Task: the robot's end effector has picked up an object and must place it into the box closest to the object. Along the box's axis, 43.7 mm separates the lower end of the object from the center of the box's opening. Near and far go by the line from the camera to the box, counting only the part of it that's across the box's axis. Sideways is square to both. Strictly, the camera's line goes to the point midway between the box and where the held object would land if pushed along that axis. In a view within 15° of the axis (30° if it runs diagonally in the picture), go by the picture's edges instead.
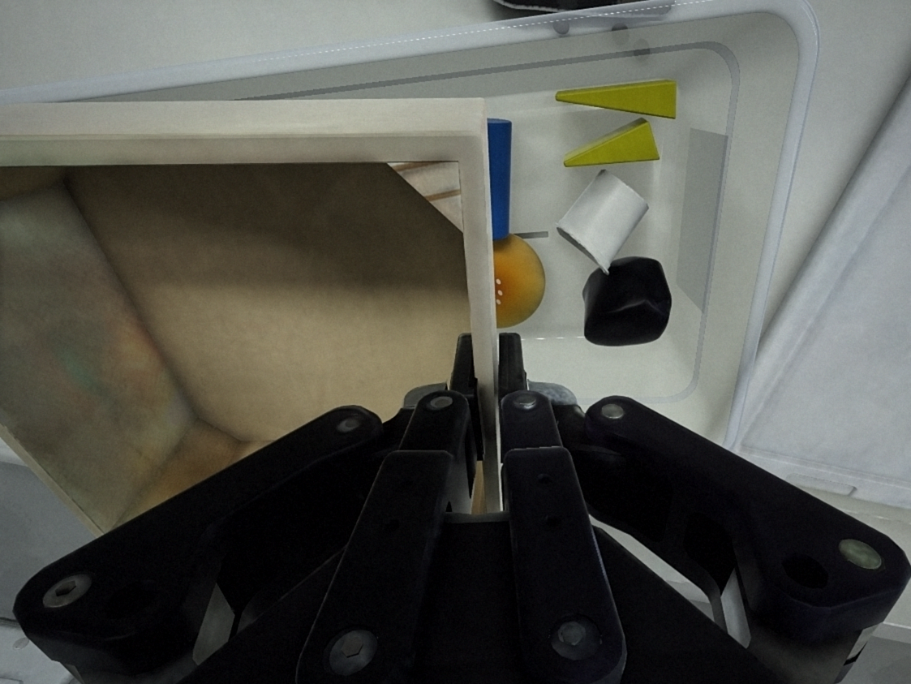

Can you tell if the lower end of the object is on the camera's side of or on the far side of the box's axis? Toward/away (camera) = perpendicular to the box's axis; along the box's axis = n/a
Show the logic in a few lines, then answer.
Leading end at [319, 308], box at [396, 311]
Gap along the axis ≈ 43.7 mm
Pushed straight in, it lands at [363, 268]
Its miss has a component of 11.6 px towards the camera
Scale that way ≈ 1.85 px/mm
Offset = 11.6 / 1.85 = 6.3 mm
=> camera's side
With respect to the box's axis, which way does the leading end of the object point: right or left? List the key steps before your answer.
Leading end at [319, 308]
50 mm back along its center line: [267, 390]
If it were straight, that would be at [238, 381]
The difference has a component of 27.7 px right
At about 3.83 px/mm, that's 27.7 / 3.83 = 7.2 mm
Its rear end leans asin(7.2 / 50) = 8° that way, so its leading end points left
=> left
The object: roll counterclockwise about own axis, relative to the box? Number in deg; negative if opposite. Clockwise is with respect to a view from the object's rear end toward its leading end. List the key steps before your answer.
Across its leading end, its midline runs from [138, 312] to [496, 304]
Matched to the box, that would run from [148, 327] to [494, 288]
So it's rolled about 5° clockwise
=> -5
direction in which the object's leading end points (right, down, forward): [-0.04, -0.61, 0.79]
